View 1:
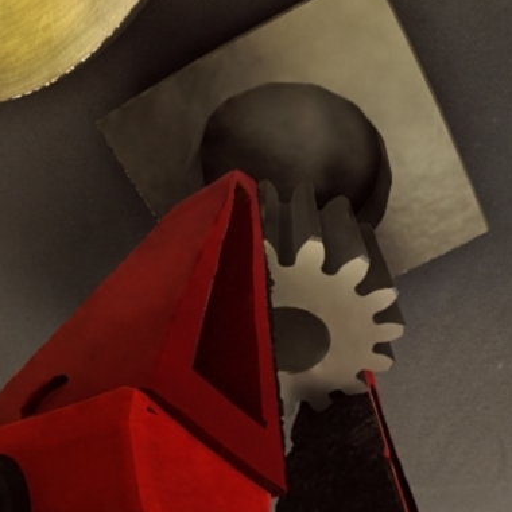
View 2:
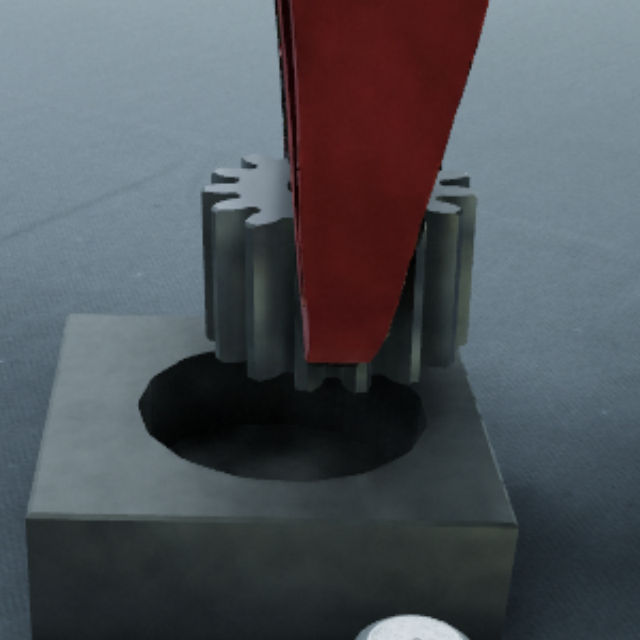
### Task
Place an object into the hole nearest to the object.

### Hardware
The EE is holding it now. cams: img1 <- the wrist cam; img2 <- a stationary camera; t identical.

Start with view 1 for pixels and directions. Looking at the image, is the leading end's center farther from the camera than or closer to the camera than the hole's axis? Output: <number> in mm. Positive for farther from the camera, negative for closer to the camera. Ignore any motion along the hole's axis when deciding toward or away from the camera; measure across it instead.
17.4
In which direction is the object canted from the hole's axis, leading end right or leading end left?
left
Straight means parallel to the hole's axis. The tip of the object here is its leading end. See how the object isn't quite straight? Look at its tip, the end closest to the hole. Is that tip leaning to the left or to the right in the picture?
Left
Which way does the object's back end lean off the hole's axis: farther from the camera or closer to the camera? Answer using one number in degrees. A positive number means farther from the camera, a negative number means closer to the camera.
-1
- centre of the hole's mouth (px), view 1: (287, 185)
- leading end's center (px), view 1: (283, 267)
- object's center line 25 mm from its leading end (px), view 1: (284, 340)
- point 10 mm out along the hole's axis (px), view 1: (286, 204)
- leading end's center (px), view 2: (335, 336)
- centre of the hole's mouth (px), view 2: (282, 407)
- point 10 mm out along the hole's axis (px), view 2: (285, 349)
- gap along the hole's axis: 5.3 mm
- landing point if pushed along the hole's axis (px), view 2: (333, 365)
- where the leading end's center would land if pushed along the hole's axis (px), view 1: (284, 255)
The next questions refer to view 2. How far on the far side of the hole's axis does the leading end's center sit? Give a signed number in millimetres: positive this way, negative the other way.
15.6
